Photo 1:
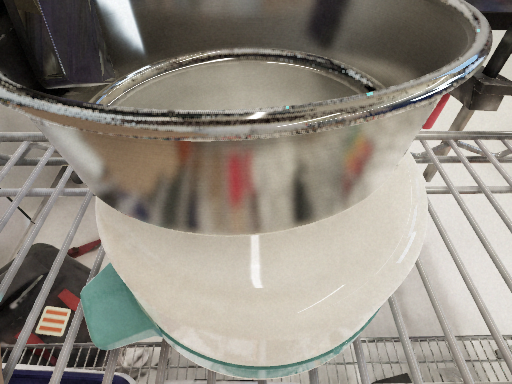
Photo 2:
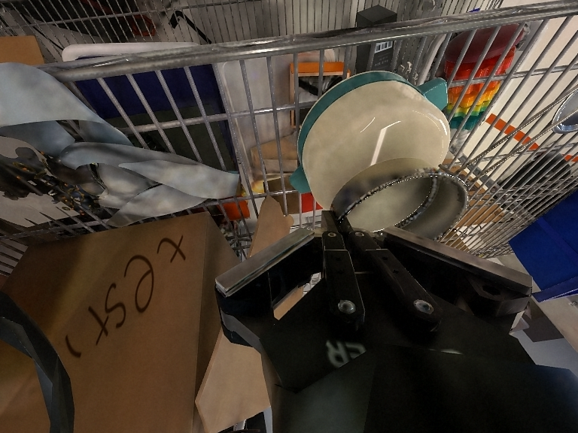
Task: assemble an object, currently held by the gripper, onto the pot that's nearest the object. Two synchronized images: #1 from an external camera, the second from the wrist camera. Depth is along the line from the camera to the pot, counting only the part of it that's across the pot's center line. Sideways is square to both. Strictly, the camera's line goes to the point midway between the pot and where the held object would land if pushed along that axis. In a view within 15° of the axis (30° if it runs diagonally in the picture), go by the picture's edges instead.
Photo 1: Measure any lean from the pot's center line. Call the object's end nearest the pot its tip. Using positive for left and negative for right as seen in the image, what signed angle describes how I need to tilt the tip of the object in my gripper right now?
2°
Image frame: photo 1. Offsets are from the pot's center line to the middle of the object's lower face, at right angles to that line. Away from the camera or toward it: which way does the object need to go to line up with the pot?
away
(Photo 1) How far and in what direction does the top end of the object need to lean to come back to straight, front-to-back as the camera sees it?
5° toward the camera
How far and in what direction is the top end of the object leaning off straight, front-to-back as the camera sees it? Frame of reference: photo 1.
5° away from the camera
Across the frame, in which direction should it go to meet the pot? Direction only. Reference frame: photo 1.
right
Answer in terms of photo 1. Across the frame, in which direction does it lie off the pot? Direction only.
left
